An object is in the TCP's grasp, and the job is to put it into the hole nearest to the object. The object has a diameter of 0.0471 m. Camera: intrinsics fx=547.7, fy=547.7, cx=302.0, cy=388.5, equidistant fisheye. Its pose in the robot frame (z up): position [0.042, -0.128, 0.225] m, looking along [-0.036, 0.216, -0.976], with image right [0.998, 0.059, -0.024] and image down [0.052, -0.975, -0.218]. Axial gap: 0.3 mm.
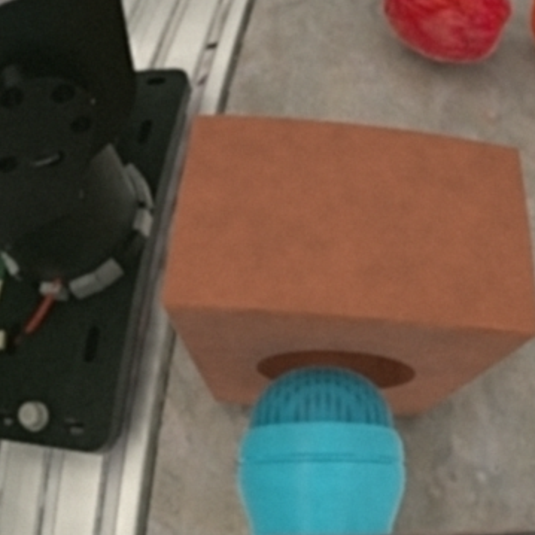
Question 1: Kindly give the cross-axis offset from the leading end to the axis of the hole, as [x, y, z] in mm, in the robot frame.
[4.5, 0.0, -4.1]

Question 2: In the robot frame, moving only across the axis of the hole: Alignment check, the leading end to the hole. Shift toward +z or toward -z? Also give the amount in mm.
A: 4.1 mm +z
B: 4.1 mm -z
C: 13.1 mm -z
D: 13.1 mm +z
B

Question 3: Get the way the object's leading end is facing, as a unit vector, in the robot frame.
[-0.05, 1.00, 0.00]

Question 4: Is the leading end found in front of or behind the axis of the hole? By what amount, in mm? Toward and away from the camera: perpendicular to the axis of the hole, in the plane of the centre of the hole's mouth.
4.2 mm in front

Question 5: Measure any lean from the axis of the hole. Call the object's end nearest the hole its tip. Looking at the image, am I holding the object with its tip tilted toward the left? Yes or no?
Yes

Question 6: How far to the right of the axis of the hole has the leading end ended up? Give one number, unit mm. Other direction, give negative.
-4.4

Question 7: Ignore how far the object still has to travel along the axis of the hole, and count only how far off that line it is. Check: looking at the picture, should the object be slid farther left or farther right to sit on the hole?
Farther right

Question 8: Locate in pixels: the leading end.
(321, 370)

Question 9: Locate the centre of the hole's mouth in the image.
(335, 373)

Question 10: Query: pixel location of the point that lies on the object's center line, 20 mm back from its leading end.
(321, 437)

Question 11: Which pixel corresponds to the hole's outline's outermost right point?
(415, 377)

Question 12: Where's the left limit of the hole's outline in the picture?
(256, 369)

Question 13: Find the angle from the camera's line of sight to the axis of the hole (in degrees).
76

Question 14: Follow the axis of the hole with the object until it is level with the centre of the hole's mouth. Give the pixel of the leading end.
(321, 369)

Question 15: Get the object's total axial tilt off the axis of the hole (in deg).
3
